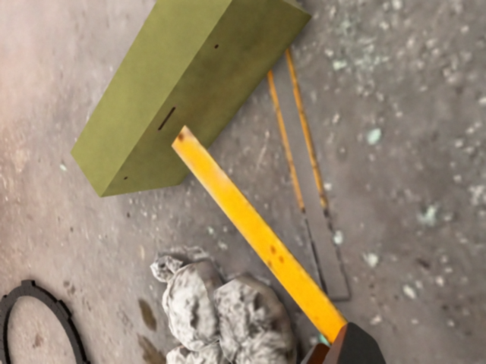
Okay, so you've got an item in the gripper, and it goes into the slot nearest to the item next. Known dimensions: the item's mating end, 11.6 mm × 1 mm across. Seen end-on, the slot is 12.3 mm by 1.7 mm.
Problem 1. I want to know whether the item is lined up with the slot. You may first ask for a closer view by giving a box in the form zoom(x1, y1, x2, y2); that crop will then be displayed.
zoom(130, 90, 270, 230)
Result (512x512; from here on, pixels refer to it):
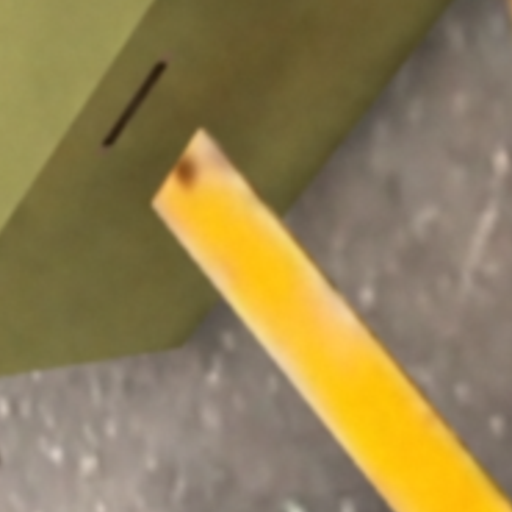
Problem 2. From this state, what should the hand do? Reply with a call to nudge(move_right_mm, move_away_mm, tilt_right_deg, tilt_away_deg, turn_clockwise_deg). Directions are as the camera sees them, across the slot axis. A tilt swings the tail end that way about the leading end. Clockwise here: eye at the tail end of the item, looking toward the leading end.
nudge(0.3, -1.1, -2, -1, 3)
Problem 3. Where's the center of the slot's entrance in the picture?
(134, 104)
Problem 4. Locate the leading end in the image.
(177, 165)
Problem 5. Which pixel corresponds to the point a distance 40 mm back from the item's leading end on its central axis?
(409, 449)
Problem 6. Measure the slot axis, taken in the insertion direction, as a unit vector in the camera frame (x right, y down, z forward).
[-0.59, -0.74, 0.30]
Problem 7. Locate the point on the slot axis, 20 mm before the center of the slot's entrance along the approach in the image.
(238, 240)
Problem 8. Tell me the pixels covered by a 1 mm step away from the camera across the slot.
4.9
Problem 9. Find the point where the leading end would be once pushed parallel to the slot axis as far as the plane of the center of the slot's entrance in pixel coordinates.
(135, 110)
